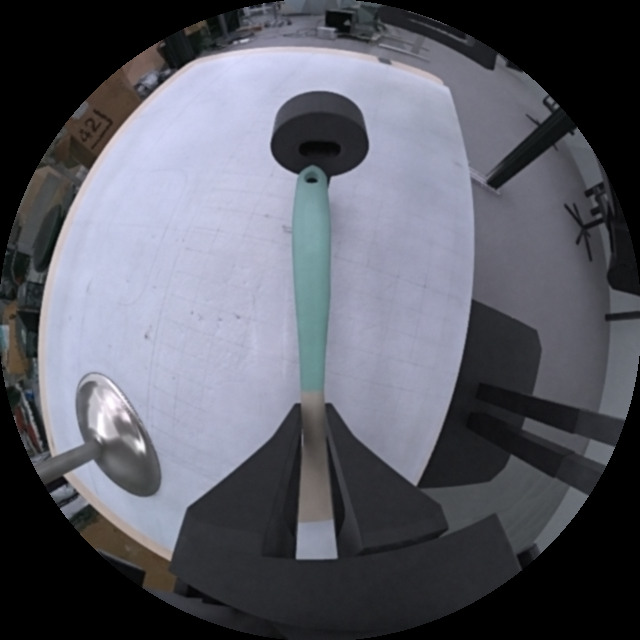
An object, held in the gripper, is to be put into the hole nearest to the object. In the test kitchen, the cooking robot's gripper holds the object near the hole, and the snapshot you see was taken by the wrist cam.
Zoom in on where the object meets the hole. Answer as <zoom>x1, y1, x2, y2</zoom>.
<zoom>190, 100, 380, 290</zoom>
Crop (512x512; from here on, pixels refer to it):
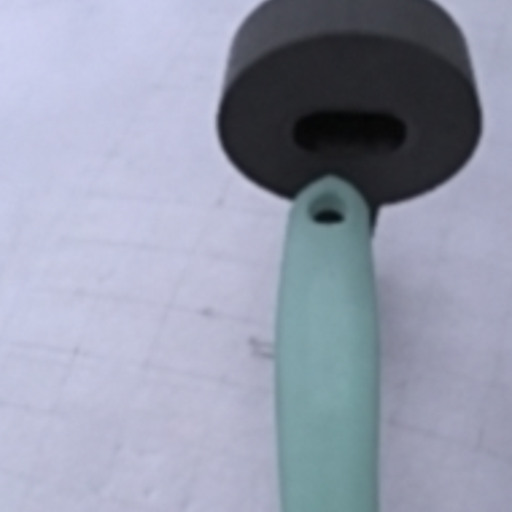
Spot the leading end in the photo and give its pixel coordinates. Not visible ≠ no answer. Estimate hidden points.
[330, 184]
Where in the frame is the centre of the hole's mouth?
[349, 133]
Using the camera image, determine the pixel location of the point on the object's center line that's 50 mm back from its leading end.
[331, 434]
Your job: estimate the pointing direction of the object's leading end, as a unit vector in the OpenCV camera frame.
[-0.01, -1.00, -0.06]
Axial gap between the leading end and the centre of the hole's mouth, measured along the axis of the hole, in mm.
4.1 mm
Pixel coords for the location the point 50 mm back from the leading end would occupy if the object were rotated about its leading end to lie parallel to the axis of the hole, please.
[329, 424]
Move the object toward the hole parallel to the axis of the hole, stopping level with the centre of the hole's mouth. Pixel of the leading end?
[330, 169]
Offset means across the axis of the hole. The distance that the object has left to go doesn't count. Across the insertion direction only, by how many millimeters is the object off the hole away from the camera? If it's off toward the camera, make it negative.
+10.2 mm
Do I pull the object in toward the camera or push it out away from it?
Pull it in toward the camera, 10.2 mm.
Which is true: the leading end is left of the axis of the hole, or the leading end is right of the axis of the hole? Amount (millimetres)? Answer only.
Left, 3.5 mm
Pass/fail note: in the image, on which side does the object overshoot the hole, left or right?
Left
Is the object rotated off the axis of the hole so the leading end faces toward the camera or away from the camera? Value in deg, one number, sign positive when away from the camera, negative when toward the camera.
-7
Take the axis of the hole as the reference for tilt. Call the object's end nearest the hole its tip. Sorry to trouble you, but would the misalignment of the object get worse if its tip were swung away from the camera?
No
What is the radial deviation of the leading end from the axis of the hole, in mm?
10.8 mm
